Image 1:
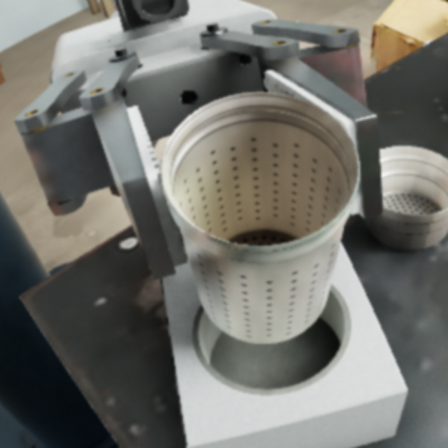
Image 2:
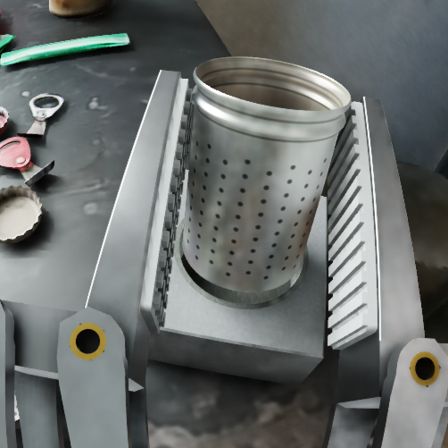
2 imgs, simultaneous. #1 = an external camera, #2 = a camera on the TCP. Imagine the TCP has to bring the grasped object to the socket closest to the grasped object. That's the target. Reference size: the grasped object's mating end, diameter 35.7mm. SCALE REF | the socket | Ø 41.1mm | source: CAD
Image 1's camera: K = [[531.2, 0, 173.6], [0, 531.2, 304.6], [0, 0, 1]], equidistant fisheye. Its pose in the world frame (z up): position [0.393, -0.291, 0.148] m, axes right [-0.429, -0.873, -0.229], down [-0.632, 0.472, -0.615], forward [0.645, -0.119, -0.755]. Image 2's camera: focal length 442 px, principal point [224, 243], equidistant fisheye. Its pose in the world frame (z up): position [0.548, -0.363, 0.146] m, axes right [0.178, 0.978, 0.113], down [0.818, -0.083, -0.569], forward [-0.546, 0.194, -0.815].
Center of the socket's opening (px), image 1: [271, 324]
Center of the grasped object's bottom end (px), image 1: [263, 284]
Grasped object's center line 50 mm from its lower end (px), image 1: [259, 172]
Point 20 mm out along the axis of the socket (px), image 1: [263, 277]
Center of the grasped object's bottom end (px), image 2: [241, 252]
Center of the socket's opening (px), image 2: [242, 247]
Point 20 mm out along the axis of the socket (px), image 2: [252, 208]
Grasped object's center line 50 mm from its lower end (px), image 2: [271, 94]
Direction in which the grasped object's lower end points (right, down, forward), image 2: [-0.12, 0.77, 0.63]
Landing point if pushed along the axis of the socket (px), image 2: [237, 266]
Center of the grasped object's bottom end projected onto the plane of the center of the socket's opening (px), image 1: [266, 303]

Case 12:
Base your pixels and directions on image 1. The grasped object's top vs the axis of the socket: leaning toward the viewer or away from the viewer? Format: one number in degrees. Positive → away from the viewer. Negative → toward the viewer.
-15

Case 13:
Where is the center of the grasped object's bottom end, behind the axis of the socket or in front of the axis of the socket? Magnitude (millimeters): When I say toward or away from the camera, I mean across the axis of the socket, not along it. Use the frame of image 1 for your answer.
Behind, 8 mm

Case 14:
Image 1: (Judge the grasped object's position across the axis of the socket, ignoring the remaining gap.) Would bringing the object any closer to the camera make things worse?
No

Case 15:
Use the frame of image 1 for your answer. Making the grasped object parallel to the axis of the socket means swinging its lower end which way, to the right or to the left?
Right

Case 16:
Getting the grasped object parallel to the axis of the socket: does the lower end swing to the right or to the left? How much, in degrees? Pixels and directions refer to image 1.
Right, 3°

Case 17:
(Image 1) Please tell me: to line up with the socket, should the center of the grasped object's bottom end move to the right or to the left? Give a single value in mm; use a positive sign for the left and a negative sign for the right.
0

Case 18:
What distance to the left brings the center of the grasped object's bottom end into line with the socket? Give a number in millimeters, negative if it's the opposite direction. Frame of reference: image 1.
0

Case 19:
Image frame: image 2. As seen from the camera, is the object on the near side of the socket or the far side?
near

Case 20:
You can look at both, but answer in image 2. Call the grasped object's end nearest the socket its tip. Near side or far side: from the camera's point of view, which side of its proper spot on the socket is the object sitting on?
Near side
